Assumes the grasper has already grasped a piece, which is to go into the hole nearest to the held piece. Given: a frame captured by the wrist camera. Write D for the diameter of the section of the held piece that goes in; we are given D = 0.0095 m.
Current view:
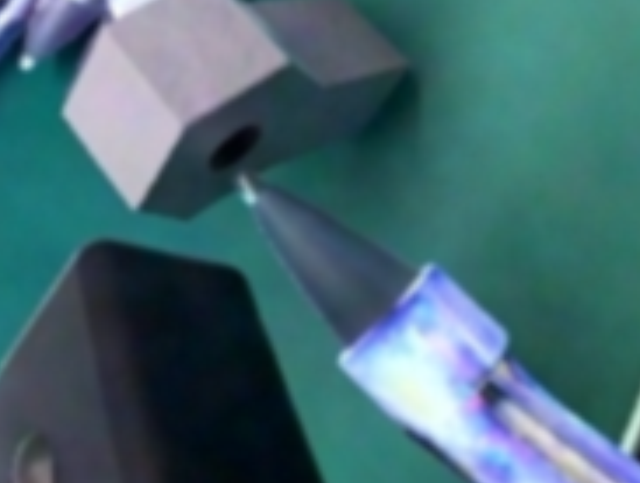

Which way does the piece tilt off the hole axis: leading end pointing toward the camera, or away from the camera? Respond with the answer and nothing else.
toward
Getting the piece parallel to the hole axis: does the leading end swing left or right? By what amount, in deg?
7.0° right
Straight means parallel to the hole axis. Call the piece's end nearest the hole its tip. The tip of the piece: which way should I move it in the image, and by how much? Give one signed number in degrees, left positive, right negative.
-7.0°
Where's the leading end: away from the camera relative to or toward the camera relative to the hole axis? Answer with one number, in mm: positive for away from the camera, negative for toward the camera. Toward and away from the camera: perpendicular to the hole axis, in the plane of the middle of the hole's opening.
0.4
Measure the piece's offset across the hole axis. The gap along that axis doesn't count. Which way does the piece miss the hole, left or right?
left
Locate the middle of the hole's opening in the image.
[234, 148]
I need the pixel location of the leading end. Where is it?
[237, 173]
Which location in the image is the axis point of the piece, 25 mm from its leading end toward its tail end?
[350, 275]
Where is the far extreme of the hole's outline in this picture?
[242, 157]
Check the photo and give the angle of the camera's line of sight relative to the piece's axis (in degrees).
80.8
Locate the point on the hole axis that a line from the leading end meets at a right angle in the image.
[248, 163]
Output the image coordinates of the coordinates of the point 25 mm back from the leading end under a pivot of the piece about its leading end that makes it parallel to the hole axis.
[335, 286]
